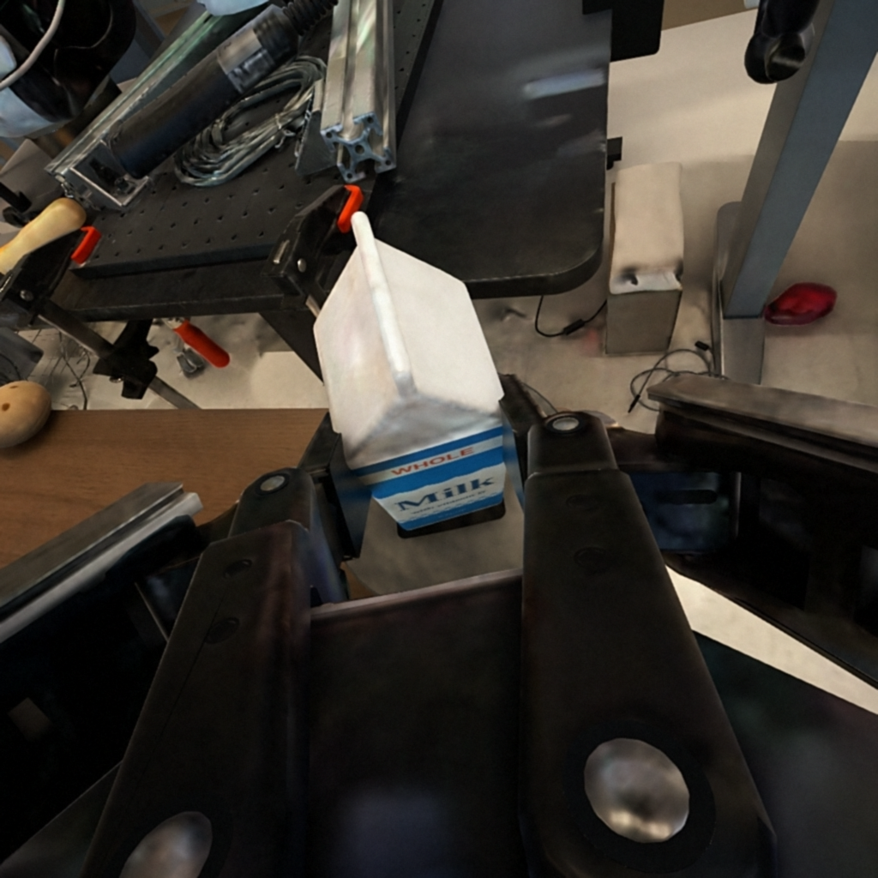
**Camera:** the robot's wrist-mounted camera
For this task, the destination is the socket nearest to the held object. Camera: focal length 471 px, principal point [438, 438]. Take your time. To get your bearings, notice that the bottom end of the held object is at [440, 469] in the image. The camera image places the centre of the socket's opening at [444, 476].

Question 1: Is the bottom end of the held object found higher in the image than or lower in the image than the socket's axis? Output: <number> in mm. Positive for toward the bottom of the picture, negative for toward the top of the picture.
-1
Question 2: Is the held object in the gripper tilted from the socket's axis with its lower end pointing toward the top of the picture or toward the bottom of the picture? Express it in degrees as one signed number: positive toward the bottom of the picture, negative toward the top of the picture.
-6
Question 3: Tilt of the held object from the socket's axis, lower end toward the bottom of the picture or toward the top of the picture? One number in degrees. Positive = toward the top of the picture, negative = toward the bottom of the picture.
6
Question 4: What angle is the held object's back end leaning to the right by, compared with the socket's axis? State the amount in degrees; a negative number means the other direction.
10
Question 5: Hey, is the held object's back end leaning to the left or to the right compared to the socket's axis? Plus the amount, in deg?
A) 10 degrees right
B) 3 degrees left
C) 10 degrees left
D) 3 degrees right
A
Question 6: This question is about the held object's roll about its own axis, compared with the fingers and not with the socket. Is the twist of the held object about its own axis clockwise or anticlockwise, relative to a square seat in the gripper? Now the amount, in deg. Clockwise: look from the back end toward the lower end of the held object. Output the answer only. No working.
Anticlockwise, 5 degrees
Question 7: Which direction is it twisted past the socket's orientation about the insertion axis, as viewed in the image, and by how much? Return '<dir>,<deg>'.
counterclockwise,7
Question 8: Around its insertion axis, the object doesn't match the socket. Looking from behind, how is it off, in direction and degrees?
Counter-clockwise by 7°
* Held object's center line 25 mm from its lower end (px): [432, 446]
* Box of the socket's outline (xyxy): [390, 416, 508, 541]
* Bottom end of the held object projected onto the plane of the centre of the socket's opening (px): [445, 475]
